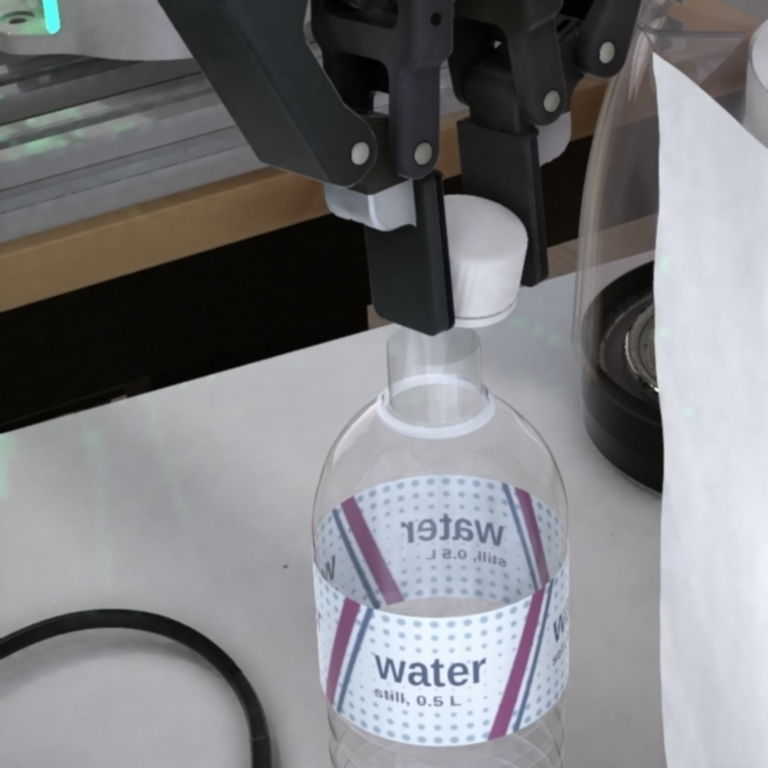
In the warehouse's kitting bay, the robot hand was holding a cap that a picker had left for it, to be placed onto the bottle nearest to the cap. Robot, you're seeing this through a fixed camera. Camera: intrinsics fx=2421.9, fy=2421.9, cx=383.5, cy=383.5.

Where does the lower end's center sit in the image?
[457, 290]
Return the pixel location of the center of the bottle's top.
[433, 342]
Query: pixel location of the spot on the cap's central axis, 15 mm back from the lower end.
[467, 238]
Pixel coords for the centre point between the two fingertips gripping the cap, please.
[463, 297]
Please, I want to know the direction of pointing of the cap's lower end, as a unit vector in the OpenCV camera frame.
[-0.13, 0.76, 0.63]
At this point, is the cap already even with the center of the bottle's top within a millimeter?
No
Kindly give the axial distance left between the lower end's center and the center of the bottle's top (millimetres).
15 mm
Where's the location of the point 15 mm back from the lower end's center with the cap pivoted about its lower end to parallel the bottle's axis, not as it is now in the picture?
[456, 232]
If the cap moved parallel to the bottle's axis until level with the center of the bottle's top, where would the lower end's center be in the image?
[459, 347]
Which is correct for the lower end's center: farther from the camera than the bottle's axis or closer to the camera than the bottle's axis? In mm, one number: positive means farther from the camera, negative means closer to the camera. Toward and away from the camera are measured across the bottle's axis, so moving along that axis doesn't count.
-3
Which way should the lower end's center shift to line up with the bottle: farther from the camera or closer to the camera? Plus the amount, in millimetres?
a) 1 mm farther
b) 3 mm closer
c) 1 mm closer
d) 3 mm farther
d
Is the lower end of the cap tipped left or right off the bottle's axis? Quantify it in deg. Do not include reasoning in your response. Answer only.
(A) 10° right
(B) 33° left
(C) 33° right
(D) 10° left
D
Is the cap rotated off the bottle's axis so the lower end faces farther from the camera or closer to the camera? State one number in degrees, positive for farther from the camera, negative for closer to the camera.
10
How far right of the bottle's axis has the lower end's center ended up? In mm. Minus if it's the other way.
6
